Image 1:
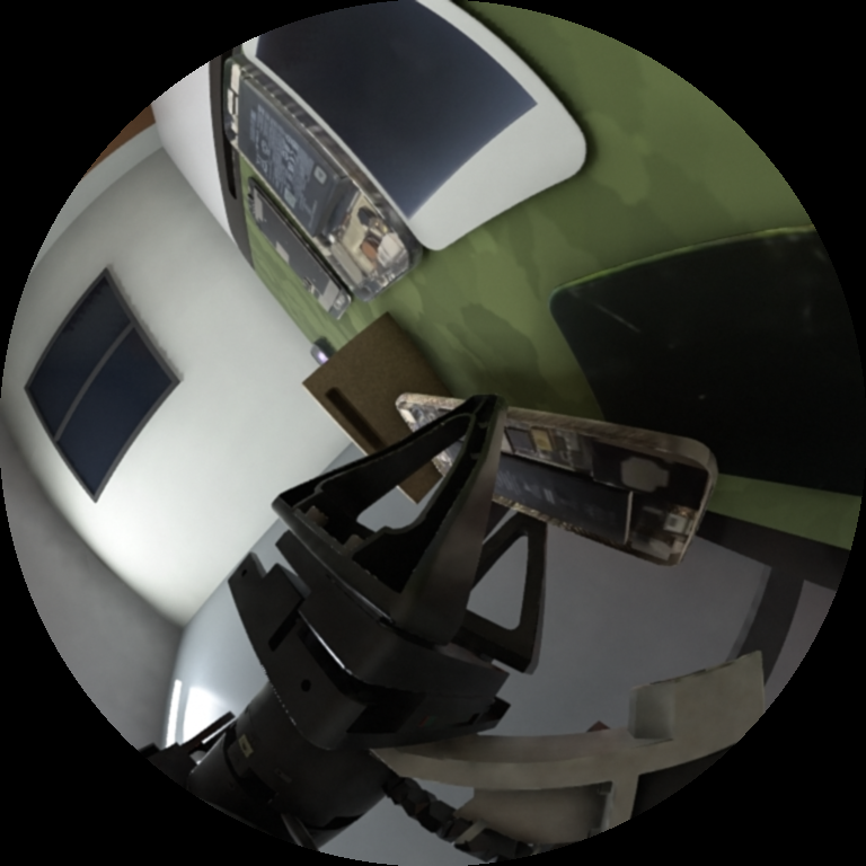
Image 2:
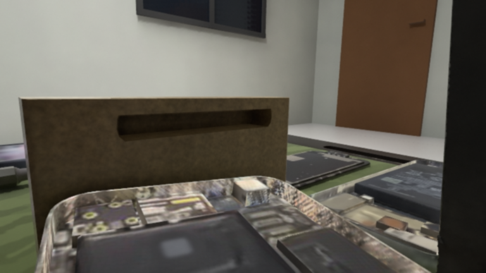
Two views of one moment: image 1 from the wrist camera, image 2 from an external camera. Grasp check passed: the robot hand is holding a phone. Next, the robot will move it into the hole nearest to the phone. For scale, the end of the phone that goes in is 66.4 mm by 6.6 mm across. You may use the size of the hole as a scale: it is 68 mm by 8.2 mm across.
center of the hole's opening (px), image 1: (369, 433)
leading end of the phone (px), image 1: (423, 439)
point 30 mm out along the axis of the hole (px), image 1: (385, 439)
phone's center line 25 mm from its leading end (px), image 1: (453, 449)
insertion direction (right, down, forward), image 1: [-0.45, -0.10, 0.89]
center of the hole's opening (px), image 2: (210, 122)
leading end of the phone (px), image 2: (183, 190)
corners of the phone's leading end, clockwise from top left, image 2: (74, 192), (261, 174), (259, 190), (74, 213)
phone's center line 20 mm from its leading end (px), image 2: (208, 224)
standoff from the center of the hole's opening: 15.5 mm
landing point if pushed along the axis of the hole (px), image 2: (161, 178)
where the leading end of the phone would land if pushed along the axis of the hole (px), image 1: (412, 436)

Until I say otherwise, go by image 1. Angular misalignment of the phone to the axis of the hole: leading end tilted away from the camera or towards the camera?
towards

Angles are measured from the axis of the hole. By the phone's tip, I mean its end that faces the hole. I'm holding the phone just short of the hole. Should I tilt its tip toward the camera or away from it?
Away from the camera.

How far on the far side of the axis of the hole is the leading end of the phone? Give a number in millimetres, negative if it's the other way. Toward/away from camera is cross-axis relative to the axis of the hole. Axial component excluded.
26.6

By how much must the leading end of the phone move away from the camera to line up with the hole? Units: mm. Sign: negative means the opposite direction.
-26.6

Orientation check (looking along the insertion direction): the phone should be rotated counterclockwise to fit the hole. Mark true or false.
True

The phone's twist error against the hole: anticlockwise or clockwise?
The twist error is clockwise.

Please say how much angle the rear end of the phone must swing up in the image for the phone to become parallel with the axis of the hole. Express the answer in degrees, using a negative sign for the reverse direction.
0.6

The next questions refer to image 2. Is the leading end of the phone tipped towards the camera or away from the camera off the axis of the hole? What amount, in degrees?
8.6° away

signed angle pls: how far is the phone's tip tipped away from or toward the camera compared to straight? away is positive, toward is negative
+8.6°
